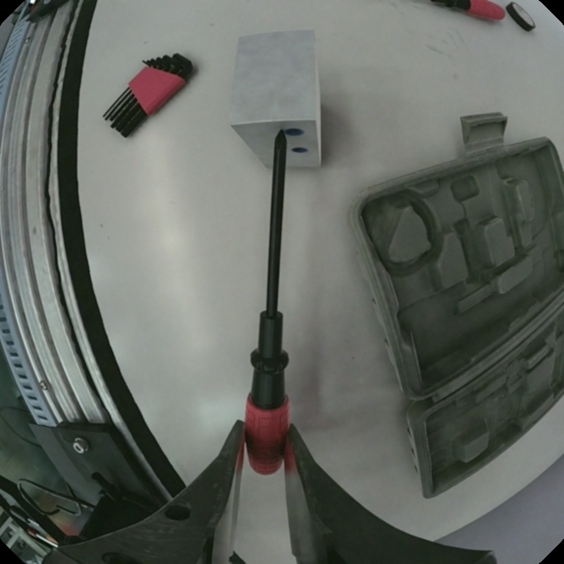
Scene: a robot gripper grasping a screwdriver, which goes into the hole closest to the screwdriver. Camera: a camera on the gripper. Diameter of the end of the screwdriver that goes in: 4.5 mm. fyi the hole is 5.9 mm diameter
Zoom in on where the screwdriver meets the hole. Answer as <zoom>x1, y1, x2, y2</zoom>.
<zoom>220, 90, 330, 200</zoom>
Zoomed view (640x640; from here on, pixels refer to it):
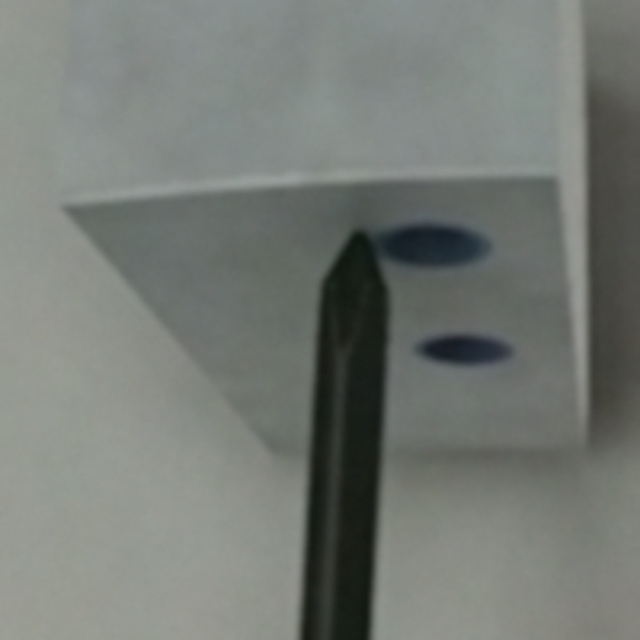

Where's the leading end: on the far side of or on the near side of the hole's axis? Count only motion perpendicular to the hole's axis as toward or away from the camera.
near side

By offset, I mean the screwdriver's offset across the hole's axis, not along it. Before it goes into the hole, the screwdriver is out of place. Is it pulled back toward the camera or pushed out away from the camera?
Pulled back

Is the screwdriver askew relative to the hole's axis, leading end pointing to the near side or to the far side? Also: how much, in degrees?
near side, 8°

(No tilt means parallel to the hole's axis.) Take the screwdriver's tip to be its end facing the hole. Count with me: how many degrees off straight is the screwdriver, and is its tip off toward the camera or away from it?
8 degrees, toward the camera.

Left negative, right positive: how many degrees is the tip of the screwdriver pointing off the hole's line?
2°

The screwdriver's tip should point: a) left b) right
a
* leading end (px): [359, 231]
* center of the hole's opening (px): [431, 246]
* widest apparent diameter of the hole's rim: 98 px
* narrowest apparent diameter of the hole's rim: 38 px
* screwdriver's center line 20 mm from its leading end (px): [340, 555]
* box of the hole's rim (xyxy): [382, 226, 480, 264]
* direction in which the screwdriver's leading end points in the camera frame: [0.06, -0.96, -0.29]

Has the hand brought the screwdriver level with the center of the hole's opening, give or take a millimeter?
yes
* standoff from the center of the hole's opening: 0 mm
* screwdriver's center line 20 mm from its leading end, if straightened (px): [350, 549]
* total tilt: 8°
